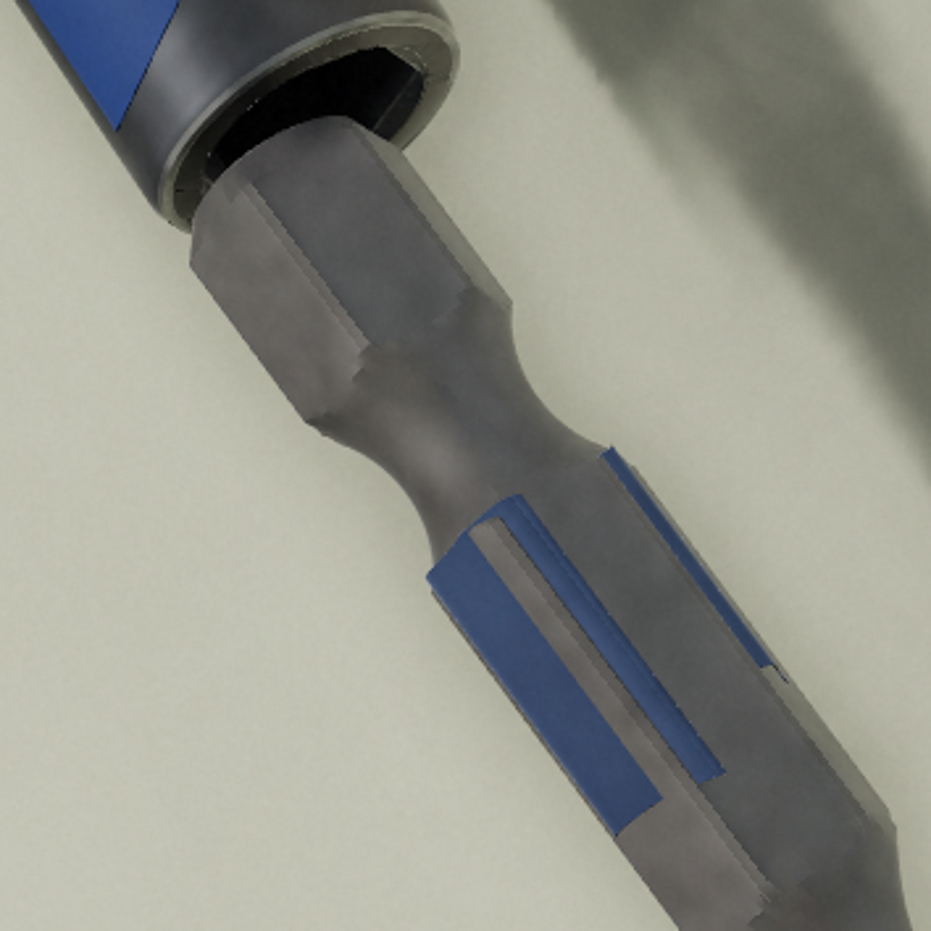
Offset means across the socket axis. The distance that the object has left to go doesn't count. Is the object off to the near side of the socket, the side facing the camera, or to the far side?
near

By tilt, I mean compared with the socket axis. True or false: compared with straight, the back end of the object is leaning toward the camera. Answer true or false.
false

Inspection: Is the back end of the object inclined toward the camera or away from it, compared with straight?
The back end is inclined 3° away from the camera.

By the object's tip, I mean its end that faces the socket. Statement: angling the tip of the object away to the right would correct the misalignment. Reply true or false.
true

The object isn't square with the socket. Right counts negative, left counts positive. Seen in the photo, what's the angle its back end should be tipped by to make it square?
2°

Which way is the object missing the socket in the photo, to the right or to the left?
It's missing it to the left.

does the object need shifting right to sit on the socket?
yes

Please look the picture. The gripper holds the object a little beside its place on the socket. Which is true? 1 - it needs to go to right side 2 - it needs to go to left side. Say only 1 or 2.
1
